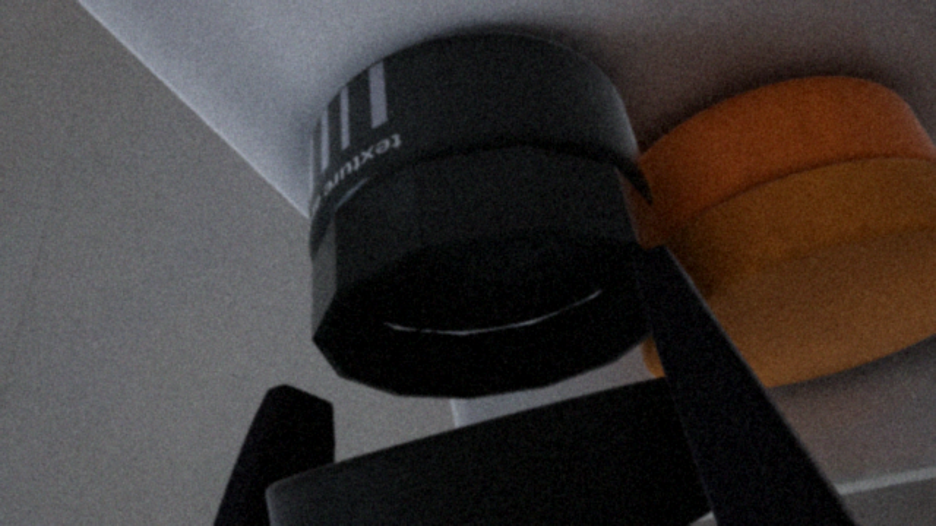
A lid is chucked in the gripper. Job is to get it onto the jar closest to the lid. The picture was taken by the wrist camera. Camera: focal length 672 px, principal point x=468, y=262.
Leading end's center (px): x=478, y=430
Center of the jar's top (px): x=496, y=333
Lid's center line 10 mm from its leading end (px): x=493, y=488
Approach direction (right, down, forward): [-0.12, -0.84, 0.53]
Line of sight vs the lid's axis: 88 degrees
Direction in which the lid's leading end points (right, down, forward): [-0.25, -0.93, 0.26]
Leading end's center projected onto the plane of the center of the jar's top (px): x=467, y=345
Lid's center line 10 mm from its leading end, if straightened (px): x=486, y=488
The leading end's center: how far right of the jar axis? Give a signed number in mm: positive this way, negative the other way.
-5.6
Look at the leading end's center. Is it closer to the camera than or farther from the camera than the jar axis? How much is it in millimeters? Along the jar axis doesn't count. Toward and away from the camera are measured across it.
3.6 mm farther
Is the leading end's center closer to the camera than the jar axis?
No
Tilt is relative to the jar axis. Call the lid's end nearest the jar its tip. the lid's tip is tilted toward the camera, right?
yes
